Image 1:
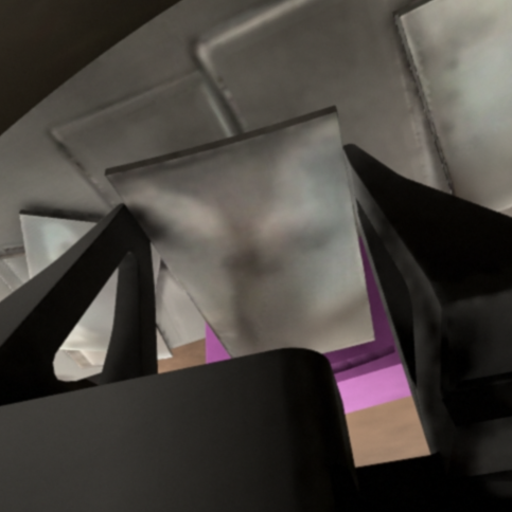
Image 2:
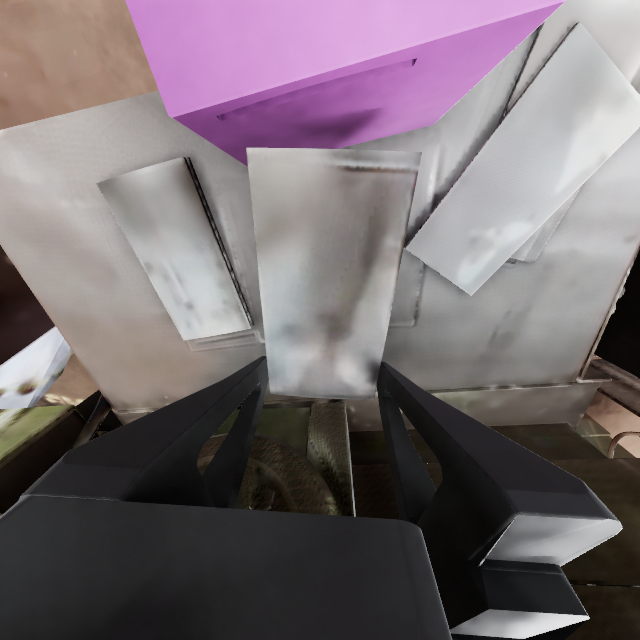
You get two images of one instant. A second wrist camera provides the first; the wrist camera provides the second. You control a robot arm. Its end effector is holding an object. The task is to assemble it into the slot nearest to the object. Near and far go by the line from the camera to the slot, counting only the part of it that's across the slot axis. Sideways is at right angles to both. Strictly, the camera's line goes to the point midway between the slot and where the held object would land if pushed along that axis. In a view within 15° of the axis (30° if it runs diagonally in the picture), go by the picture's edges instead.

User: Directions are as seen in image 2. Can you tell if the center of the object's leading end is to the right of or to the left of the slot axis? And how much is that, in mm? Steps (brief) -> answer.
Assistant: Leading end at [333, 150], slot at [311, 90]
Gap along the axis ≈ 14.8 mm
Pushed straight in, it lands at [325, 93]
Its miss has a component of 13.9 px right
Scale that way ≈ 3.3 px/mm
Offset = 13.9 / 3.3 = 4.2 mm
=> 4.2 mm right
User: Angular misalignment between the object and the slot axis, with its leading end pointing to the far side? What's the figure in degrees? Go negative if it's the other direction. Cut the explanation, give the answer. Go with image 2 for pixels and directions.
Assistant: 0
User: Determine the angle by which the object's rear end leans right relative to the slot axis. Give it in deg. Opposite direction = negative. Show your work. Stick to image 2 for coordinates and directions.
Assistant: Leading end at [333, 150]
50 mm back along its center line: [326, 289]
If it were straight, that would be at [351, 288]
The difference has a component of 24.7 px left
At about 2.26 px/mm, that's 24.7 / 2.26 = 10.9 mm
Its rear end leans asin(10.9 / 50) = 13° that way, so its leading end points right
=> -13
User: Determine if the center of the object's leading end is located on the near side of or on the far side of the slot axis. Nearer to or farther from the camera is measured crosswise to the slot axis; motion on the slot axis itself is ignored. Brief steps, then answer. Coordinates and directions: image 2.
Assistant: Image 2: leading end at [333, 150], slot at [311, 90]
Image 1: leading end at [304, 352], slot at [328, 370]
Let g be the gap along the axis, d the offset away from image 2's camera, and s the offset to the right in image 2
s ≈ 4.2 mm
In image 2 it looks 15.2 mm out along the axis: 0.92 g + 0.38 d - 0.01 s = 15.2
In image 1 it looks 12.2 mm out along the axis: 0.5 g + 0.75 d + 0.43 s = 12.2
Solving: g = 15.0 mm, d = 3.9 mm
=> far side
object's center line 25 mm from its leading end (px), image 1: [292, 323]
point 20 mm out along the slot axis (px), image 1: [310, 353]
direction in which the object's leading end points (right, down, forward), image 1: [0.25, 0.58, 0.78]
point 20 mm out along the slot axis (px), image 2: [323, 168]
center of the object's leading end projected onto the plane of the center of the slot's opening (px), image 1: [317, 365]
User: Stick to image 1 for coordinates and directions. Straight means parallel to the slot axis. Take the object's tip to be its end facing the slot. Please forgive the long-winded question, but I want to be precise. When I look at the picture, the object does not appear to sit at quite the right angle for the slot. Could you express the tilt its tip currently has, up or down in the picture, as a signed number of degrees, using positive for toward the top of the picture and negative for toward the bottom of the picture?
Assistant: -11°
